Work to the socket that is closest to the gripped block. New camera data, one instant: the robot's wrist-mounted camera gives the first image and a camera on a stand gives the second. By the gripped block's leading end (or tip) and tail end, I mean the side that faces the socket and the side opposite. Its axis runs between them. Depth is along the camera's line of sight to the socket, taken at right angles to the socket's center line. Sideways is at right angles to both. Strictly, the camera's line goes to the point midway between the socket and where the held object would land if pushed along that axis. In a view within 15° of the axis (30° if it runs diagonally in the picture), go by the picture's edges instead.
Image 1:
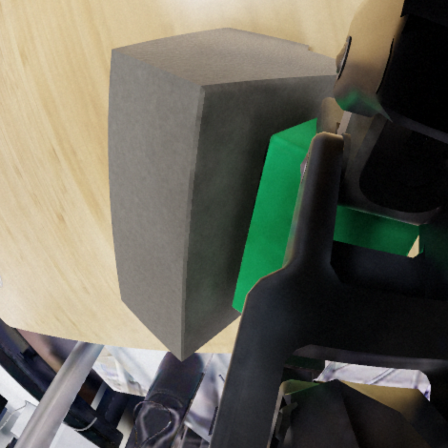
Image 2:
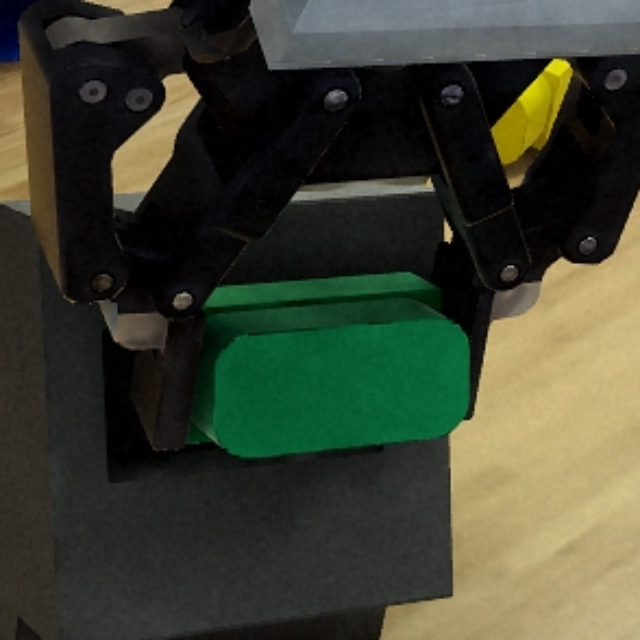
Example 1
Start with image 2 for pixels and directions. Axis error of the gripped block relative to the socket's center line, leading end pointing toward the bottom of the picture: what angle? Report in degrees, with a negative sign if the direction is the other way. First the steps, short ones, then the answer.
Leading end at (286, 346)
30 mm back along its center line: (330, 377)
If it were straight, that would be at (332, 366)
The difference has a component of 10.2 px toward the bottom of the picture
At about 4.5 px/mm, that's 10.2 / 4.5 = 2.3 mm
Its tail end leans asin(2.3 / 30) = 4° that way, so its leading end points toward the top of the picture
Answer: -4
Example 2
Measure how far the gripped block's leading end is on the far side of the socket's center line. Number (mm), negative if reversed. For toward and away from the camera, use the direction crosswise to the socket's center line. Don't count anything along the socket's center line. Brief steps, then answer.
Image 2: leading end at (286, 346), socket at (246, 392)
Image 1: leading end at (275, 216), socket at (279, 219)
Let g be the gap along the axis, d the offset away from image 2's camera, and s the offset downward in image 2
s ≈ -13.5 mm
In image 2 it looks 3.2 mm out along the axis: 0.37 g + 0.93 d + 0.03 s = 3.2
In image 1 it looks -1.4 mm out along the axis: 0.93 g - 0.06 d + 0.37 s = -1.4
Solving: g = 4.0 mm, d = 2.3 mm
Answer: 2.3
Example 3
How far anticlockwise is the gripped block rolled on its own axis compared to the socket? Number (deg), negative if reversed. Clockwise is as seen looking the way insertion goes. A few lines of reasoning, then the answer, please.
Across its leading end, its midline runs from (285, 281) to (286, 411)
Matched to the socket, that would run from (285, 281) to (286, 411)
So it's rolled about 0°
Answer: 0
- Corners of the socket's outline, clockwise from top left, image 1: (267, 142), (329, 122), (286, 263), (232, 306)
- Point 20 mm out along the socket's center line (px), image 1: (326, 247)
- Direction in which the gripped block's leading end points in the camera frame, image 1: [-0.84, -0.41, 0.36]
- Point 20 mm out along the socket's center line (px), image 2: (275, 407)
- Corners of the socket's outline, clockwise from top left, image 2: (101, 329), (379, 304), (383, 451), (108, 484)
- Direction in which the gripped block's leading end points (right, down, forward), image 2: [-0.44, -0.22, 0.87]
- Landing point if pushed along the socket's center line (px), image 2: (280, 343)
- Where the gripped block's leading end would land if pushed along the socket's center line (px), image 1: (265, 210)
